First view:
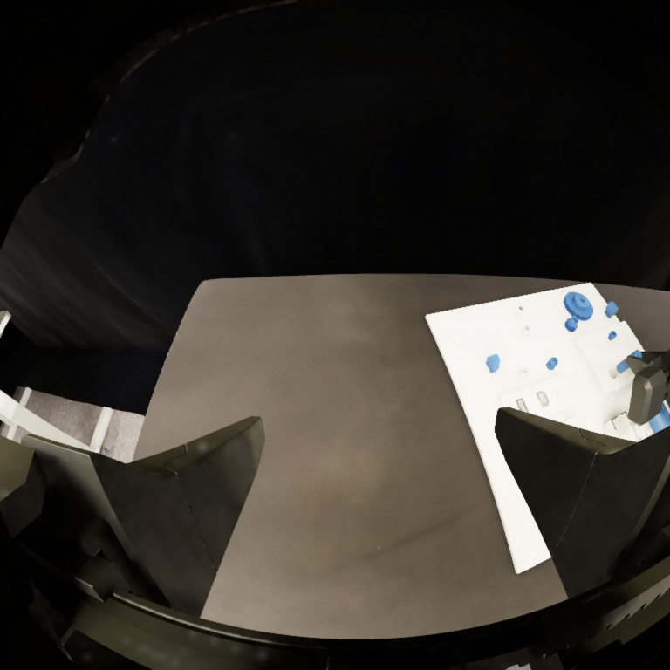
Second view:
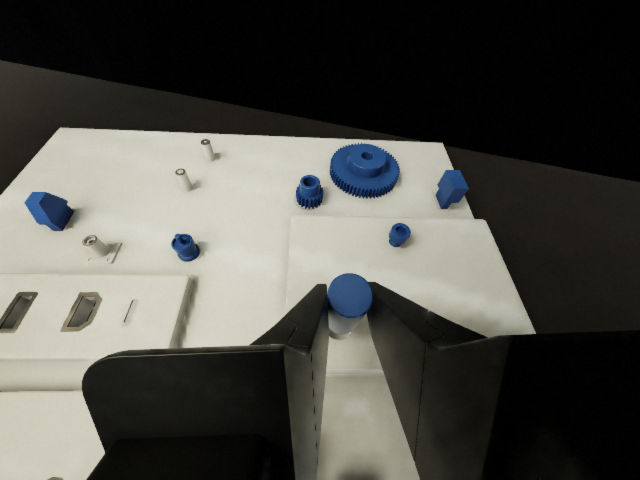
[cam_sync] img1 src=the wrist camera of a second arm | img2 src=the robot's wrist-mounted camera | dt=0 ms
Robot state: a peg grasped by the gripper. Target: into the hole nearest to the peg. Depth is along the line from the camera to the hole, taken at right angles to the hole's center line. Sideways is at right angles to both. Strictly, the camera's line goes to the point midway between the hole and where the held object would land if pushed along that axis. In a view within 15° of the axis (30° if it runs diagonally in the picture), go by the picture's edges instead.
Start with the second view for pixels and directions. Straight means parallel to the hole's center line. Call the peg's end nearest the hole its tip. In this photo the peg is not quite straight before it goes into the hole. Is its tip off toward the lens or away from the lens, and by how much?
Away from the lens, 8°
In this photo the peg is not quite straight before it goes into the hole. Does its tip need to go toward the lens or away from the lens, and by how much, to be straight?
Toward the lens, 8°
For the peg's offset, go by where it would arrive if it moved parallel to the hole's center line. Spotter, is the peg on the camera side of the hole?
Yes
